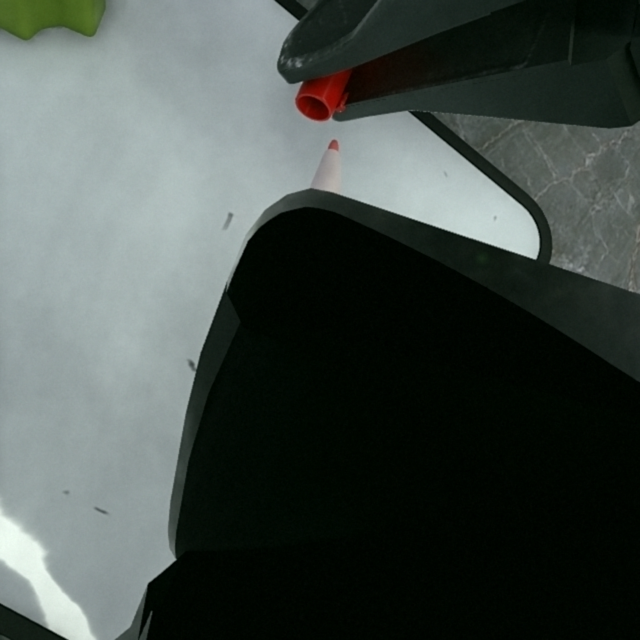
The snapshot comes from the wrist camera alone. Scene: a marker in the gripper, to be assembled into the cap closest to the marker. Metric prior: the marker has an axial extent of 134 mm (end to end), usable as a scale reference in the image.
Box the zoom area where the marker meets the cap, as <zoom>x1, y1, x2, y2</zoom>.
<zoom>280, 60, 420, 200</zoom>
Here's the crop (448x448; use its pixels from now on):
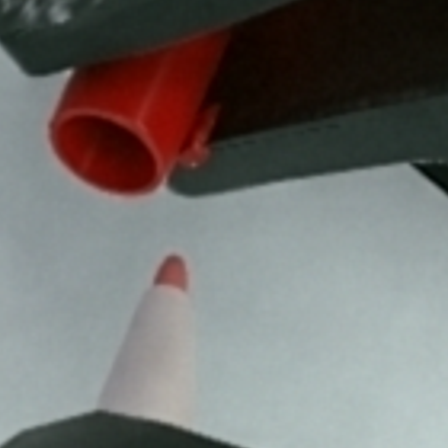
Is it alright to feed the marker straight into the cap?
Not yet. Swing the marker's rear end 10° left and 5° to the far side, pivoting on its leading end. Shift the marker 8.5 mm left. Then guide it straight in.
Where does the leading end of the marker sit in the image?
[176, 257]
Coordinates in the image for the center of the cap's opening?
[106, 153]
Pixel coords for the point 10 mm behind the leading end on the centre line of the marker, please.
[155, 361]
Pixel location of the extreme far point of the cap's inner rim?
[95, 183]
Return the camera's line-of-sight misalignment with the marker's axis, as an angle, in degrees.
54°
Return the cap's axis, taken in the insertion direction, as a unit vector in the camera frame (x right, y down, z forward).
[0.35, -0.90, 0.27]
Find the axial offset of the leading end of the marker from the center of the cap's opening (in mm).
5.4 mm
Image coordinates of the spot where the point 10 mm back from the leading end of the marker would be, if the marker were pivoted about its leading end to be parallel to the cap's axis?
[133, 358]
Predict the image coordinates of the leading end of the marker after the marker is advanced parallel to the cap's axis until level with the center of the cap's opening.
[198, 204]
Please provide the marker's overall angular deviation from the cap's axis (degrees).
11°
